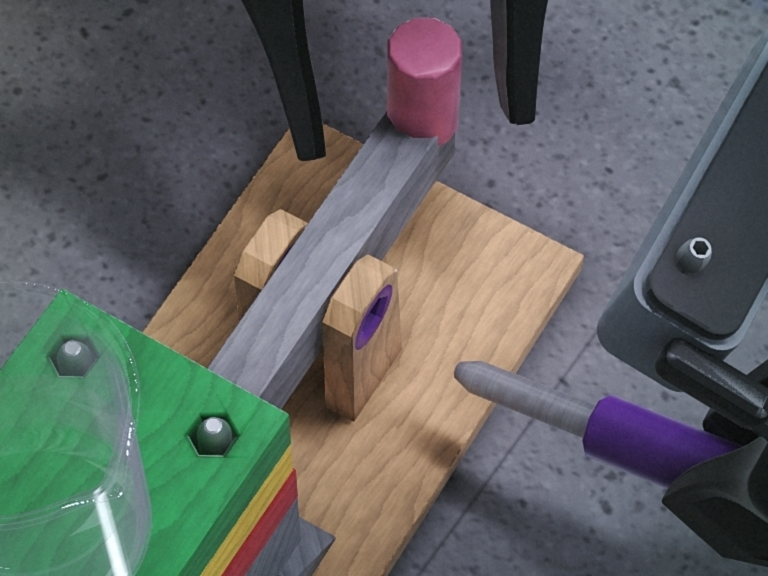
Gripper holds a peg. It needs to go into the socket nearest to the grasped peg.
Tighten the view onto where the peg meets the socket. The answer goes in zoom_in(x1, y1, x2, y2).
zoom_in(240, 180, 560, 500)
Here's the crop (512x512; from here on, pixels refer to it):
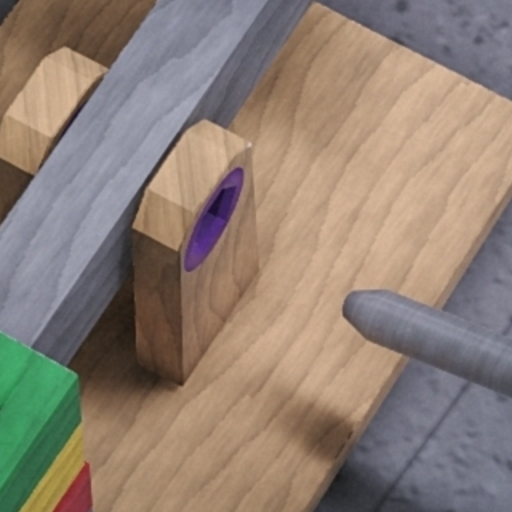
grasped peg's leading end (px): [347, 303]
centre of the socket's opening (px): [212, 218]
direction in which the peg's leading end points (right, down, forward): [-0.86, -0.33, 0.39]
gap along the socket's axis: 21.7 mm
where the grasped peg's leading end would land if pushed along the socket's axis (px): [219, 235]
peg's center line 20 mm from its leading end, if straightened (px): [467, 367]

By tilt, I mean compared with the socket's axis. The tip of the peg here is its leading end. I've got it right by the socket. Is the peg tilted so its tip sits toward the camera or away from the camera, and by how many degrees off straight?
Tip away from the camera, 9°

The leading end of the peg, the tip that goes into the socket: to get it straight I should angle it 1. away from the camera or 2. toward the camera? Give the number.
2

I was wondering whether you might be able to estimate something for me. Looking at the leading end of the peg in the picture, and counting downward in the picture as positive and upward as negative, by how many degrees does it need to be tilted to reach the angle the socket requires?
-6°

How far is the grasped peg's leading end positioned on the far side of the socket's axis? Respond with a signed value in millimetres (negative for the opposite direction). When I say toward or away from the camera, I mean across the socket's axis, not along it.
8.2

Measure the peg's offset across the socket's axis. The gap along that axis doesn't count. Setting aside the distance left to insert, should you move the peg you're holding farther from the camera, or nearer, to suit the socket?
Nearer
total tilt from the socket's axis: 11°
